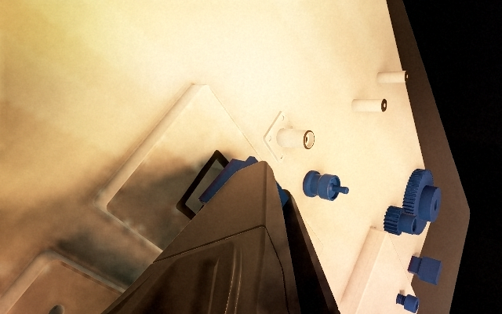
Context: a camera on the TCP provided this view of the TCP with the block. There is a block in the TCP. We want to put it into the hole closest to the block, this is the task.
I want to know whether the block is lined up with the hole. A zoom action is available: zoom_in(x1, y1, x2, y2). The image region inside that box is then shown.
zoom_in(170, 140, 270, 240)
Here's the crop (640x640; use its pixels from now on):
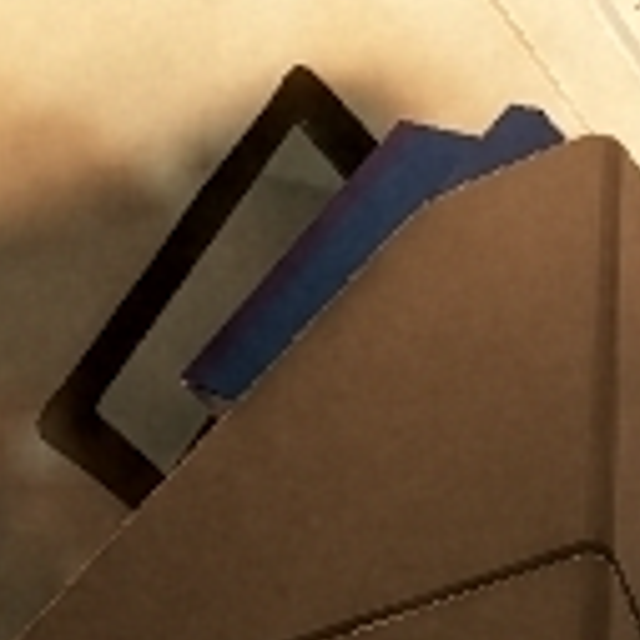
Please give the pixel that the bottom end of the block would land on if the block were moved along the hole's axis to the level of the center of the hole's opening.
(272, 270)
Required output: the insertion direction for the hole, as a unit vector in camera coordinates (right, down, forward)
[-0.73, -0.11, 0.67]
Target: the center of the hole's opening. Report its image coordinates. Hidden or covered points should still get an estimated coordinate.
(239, 297)
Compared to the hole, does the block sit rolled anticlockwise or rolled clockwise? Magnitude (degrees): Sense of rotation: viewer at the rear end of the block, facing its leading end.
clockwise, 3 deg
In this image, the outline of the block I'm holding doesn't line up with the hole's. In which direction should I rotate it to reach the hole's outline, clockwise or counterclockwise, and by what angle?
Counterclockwise, 3°.
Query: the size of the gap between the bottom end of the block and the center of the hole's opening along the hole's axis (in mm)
4.6 mm
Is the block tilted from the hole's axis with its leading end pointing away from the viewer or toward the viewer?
away
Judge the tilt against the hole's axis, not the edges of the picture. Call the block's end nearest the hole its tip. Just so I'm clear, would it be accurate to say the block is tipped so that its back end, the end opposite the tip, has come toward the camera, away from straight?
Yes
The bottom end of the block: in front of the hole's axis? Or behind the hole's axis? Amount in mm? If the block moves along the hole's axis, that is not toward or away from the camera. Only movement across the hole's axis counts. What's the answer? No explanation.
behind, 1.7 mm
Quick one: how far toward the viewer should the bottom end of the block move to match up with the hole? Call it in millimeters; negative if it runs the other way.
1.7
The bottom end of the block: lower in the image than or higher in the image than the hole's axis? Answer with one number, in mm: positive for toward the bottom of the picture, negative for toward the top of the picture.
-1.9
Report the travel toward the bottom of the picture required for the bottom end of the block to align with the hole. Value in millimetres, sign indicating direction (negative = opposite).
1.9
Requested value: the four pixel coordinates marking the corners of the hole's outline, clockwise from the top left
(299, 115), (370, 198), (176, 486), (91, 409)
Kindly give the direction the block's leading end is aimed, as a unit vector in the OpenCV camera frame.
[-0.62, -0.12, 0.78]
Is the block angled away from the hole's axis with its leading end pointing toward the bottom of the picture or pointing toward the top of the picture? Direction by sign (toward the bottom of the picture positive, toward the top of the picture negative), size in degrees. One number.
-3
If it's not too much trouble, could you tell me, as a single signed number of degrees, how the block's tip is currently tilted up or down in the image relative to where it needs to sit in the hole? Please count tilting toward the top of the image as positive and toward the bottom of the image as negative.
+3°
